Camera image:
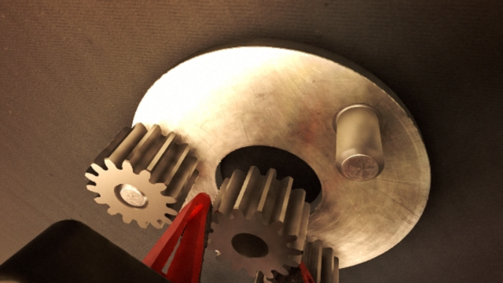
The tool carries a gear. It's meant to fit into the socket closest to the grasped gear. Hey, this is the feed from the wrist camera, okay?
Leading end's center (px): (264, 201)
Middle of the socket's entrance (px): (266, 188)
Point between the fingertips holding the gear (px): (256, 227)
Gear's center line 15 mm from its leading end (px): (256, 226)
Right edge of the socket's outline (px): (319, 202)
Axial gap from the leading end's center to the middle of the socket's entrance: 5.5 mm
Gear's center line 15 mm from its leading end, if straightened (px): (257, 227)
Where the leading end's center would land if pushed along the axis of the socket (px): (266, 193)
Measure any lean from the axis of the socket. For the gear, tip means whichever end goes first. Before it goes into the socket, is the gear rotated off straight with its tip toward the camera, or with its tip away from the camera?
It's rotated with its tip away from the camera.
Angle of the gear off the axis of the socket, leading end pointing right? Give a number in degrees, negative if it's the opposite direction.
2
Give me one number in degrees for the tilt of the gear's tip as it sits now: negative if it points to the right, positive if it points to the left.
-2°
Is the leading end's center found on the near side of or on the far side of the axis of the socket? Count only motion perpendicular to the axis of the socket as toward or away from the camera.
Far side
